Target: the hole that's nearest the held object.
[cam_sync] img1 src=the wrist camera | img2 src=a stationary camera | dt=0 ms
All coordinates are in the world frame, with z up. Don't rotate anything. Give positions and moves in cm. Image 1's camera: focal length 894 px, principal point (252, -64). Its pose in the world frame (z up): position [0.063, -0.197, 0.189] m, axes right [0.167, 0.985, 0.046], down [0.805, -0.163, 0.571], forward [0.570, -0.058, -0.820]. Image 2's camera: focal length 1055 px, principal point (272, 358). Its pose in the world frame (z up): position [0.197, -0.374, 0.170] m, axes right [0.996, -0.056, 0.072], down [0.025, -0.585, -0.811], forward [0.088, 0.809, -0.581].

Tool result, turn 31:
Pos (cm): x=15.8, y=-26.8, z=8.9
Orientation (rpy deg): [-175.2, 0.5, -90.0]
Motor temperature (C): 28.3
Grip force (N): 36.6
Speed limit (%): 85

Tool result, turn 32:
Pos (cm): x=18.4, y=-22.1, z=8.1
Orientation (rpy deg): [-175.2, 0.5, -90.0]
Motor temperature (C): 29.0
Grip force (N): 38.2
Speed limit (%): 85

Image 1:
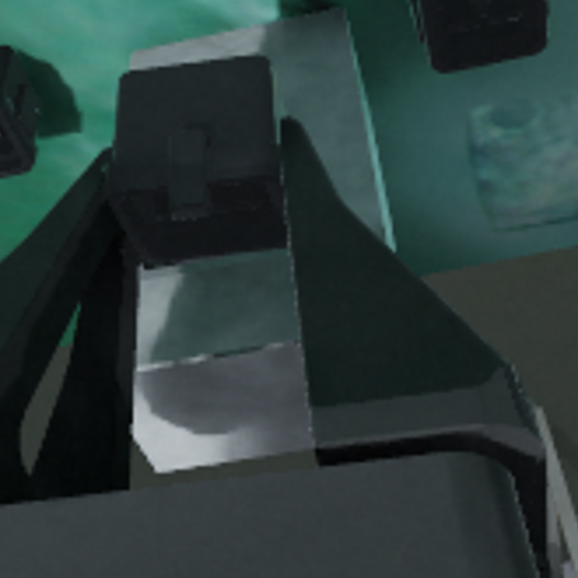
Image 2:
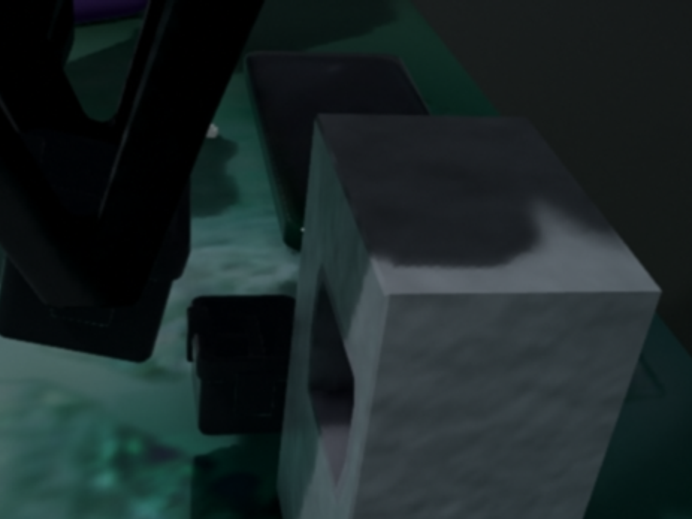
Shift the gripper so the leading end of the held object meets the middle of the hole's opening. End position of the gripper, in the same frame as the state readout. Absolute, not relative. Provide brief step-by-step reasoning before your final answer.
Now at x=18.4, y=-22.1, z=8.1
Move by x=2.7, y=-0.7, z=-1.9
x: 18.4 + 2.7 = 21.1
y: -22.1 - 0.7 = -22.8
z: 8.1 - 1.9 = 6.2
Answer: x=21.1, y=-22.8, z=6.2

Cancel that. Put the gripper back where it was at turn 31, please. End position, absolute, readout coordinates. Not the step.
x=15.8, y=-26.8, z=8.9

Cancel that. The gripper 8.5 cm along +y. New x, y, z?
x=18.4, y=-13.6, z=8.1

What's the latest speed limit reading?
85%
